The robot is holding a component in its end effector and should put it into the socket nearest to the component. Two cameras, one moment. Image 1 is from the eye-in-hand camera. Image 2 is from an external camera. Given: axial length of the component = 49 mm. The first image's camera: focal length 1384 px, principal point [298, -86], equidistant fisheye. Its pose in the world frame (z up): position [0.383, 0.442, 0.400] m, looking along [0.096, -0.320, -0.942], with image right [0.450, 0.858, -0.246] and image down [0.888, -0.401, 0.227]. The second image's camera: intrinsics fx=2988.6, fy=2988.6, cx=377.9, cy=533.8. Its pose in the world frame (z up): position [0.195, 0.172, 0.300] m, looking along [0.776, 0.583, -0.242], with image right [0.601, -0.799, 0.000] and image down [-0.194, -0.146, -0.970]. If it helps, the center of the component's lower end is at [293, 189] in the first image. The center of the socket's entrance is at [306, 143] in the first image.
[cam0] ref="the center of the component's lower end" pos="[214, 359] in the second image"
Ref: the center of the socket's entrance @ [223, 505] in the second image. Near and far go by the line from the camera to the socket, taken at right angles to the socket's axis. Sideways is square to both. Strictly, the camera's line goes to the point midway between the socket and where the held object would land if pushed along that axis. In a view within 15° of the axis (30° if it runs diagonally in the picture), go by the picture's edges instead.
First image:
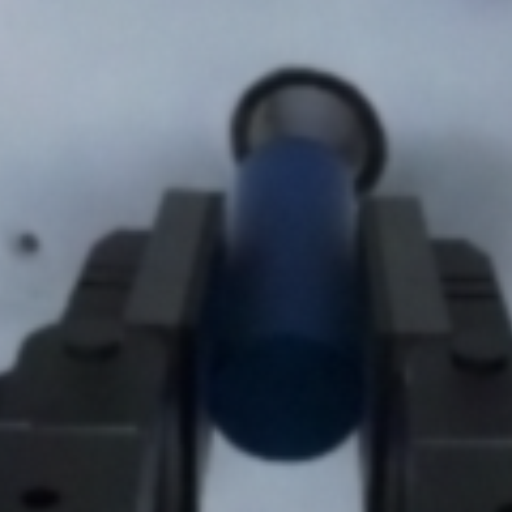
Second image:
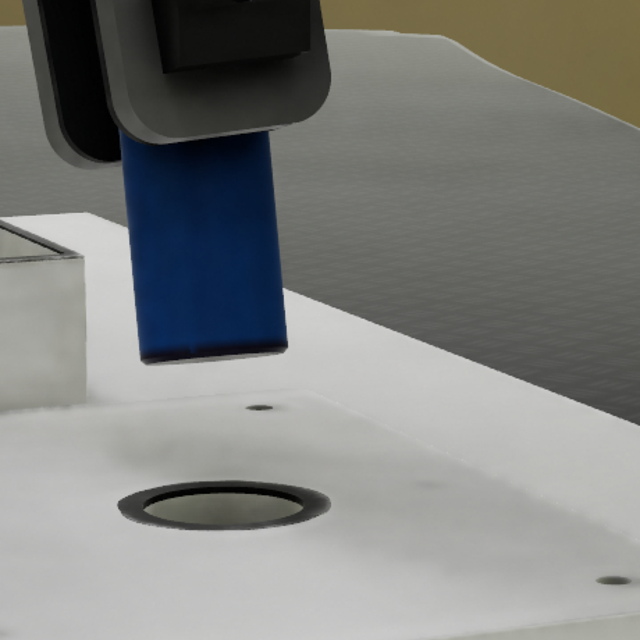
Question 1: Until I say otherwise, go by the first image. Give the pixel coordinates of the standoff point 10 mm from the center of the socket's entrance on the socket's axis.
[288, 171]
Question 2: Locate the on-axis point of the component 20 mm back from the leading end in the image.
[290, 263]
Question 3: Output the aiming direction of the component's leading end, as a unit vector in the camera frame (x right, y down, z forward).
[0.01, -0.25, 0.97]
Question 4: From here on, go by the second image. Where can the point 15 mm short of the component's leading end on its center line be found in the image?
[201, 216]
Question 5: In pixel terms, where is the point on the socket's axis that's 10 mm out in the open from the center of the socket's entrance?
[222, 412]
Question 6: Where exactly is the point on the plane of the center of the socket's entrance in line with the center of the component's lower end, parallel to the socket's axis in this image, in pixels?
[216, 500]
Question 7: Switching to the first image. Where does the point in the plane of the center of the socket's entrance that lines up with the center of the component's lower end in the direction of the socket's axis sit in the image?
[320, 144]
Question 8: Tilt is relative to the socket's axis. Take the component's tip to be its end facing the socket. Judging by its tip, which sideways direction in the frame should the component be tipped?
Right
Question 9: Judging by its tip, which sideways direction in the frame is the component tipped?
Left
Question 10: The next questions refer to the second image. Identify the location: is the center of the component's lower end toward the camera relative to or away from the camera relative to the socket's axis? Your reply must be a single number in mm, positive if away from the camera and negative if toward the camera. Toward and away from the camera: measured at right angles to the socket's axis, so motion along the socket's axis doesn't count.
1.9
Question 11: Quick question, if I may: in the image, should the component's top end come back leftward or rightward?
It should come back 4° rightward.
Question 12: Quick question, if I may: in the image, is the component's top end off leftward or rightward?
It is off 4° leftward.
